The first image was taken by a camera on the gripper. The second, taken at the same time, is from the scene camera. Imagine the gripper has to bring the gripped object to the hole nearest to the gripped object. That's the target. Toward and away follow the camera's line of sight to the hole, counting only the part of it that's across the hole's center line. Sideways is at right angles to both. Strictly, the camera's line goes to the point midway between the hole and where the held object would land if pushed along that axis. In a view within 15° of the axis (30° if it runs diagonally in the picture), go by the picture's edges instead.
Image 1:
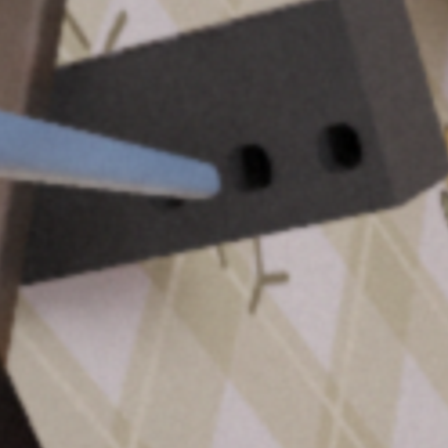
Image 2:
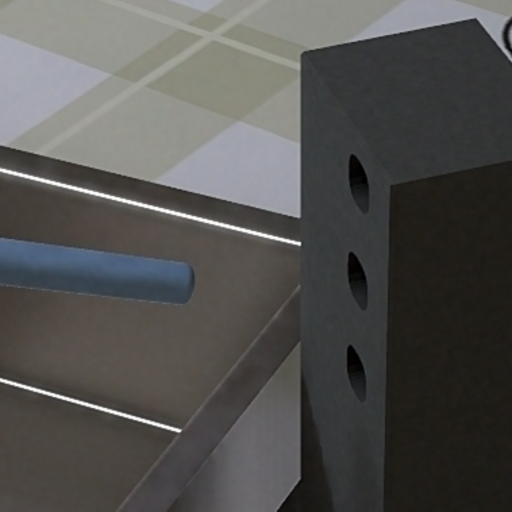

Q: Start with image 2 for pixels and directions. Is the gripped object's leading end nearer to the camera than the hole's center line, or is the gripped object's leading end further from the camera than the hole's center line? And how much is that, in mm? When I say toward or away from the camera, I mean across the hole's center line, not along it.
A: 0.6 mm nearer

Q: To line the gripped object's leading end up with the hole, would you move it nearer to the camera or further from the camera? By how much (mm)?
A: 0.6 mm further

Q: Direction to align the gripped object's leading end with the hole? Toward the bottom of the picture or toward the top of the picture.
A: Down

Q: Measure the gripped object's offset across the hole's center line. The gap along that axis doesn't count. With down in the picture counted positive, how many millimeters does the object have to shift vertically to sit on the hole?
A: 3.9 mm

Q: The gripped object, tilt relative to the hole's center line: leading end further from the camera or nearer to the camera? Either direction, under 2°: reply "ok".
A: ok

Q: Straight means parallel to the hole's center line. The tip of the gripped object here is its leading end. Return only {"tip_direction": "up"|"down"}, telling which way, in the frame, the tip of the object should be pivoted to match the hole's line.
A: {"tip_direction": "up"}

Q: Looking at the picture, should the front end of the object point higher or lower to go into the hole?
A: higher
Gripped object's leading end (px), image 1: (204, 181)
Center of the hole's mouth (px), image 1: (249, 168)
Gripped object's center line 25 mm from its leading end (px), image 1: (155, 172)
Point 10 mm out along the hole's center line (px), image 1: (221, 182)
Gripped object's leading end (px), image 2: (192, 285)
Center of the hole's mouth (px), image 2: (357, 281)
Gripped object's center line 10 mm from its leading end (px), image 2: (115, 275)
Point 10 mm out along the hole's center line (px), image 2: (283, 297)
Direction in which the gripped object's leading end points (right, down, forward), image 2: [0.98, 0.13, 0.18]
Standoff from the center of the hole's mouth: 21.5 mm
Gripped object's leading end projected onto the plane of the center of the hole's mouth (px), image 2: (352, 251)
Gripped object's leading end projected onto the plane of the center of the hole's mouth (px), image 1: (265, 151)

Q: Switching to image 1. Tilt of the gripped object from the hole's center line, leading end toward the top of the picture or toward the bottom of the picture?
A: Down

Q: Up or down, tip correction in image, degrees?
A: Up 9°
